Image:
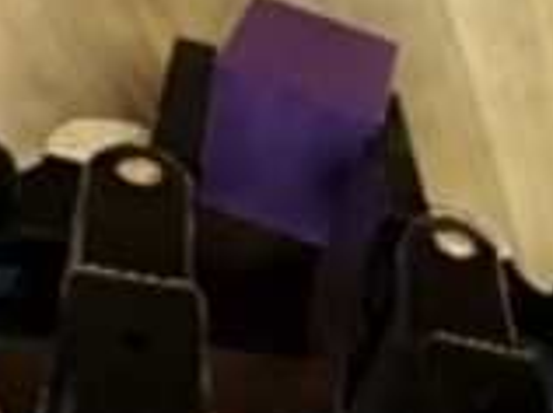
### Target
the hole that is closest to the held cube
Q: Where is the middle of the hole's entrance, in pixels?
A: (243, 287)
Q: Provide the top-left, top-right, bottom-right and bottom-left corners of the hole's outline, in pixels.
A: (169, 222), (322, 240), (327, 359), (151, 339)
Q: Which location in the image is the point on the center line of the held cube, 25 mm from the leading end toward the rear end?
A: (313, 54)
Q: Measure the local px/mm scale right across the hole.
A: 6.0
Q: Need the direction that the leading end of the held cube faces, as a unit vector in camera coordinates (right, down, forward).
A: [-0.25, 0.84, 0.48]
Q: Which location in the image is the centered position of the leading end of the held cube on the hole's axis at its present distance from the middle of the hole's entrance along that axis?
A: (254, 226)
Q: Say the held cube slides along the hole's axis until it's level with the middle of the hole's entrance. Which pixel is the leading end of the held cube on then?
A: (259, 236)
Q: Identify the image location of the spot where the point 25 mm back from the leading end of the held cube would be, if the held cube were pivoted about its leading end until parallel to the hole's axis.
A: (293, 50)
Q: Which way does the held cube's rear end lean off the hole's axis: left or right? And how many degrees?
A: Right, 7°
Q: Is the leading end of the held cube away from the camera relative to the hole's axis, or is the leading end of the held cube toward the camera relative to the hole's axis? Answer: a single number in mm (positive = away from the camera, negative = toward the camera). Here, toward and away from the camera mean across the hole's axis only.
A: +13.2
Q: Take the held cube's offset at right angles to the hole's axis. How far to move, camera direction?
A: 13.2 mm toward the camera.
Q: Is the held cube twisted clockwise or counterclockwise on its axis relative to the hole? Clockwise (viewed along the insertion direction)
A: Clockwise
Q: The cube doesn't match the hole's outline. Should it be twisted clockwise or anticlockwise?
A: anticlockwise
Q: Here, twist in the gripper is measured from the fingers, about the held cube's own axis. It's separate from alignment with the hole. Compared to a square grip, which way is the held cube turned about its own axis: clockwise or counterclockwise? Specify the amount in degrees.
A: Clockwise, 12°
